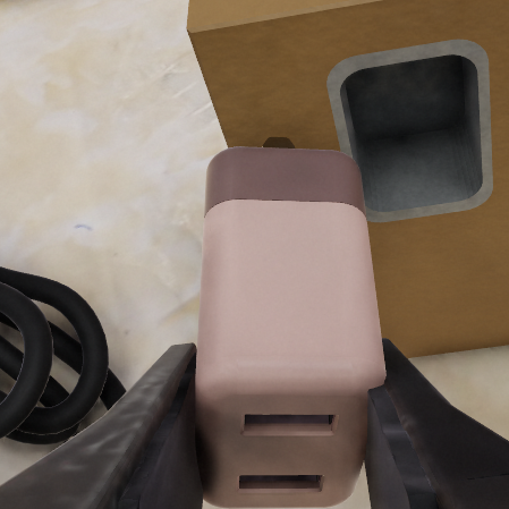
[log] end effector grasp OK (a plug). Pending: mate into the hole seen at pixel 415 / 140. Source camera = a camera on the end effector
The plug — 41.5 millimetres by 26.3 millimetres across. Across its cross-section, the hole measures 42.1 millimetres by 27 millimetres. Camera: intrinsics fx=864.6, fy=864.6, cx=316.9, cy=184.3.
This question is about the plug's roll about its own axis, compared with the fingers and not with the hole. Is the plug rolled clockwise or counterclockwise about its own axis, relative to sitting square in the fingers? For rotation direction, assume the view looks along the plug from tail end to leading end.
Clockwise
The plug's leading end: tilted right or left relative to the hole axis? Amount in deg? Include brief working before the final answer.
Leading end at [276, 162]
50 mm back along its center line: [282, 385]
If it were straight, that would be at [280, 387]
The difference has a component of 2.8 px right
At about 6.34 px/mm, that's 2.8 / 6.34 = 0.4 mm
Its tail end leans asin(0.4 / 50) = 0° that way
Answer: 0°
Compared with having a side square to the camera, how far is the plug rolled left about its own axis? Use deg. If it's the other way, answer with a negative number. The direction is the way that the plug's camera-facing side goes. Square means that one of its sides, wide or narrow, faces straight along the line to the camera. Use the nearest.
-5
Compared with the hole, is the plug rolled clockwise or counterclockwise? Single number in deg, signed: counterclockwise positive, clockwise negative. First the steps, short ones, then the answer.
Across its leading end, its midline runs from [262, 162] to [289, 163]
Matched to the hole, that would run from [262, 165] to [289, 160]
So it's rolled about 16° clockwise
Answer: -16
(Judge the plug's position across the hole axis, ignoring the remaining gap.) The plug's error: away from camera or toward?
Toward the camera.
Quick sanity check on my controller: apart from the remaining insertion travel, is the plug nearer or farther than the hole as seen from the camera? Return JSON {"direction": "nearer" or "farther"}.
{"direction": "nearer"}
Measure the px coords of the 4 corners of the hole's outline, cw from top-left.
[335, 73], [476, 50], [483, 197], [364, 215]
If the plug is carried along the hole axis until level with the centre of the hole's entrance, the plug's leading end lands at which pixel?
[275, 133]
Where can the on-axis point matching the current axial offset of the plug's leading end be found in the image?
[420, 169]
